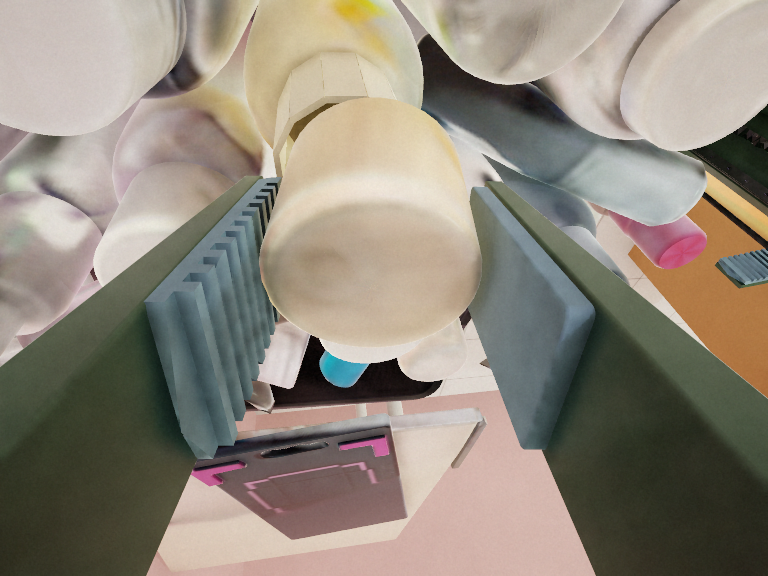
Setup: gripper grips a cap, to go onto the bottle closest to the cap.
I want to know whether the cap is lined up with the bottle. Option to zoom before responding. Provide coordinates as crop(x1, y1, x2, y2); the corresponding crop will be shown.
crop(230, 0, 580, 350)
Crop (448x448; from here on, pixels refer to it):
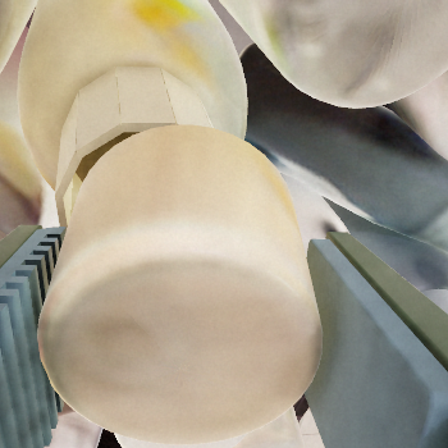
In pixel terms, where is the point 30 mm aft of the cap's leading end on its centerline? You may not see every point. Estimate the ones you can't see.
(184, 356)
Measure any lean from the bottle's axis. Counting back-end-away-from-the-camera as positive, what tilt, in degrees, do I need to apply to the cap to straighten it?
2 degrees
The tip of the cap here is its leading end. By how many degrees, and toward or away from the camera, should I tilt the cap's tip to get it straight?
2 degrees, toward the camera.
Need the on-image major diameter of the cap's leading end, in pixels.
222 px
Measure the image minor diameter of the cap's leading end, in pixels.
197 px
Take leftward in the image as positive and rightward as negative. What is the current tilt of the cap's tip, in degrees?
-7°
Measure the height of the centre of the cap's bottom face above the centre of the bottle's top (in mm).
5.4 mm
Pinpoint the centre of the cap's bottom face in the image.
(185, 238)
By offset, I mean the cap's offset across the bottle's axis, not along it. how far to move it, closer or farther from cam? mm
closer, 2.3 mm
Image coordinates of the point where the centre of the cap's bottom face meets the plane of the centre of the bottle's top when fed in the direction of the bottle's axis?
(181, 222)
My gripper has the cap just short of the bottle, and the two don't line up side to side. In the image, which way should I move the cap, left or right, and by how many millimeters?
Left, 5.5 mm
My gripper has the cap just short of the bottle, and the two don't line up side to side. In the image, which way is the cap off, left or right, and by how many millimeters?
Right, 5.5 mm
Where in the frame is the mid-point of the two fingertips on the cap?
(184, 301)
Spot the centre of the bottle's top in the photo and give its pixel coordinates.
(150, 217)
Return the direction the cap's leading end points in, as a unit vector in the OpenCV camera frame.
[-0.01, -0.72, 0.69]
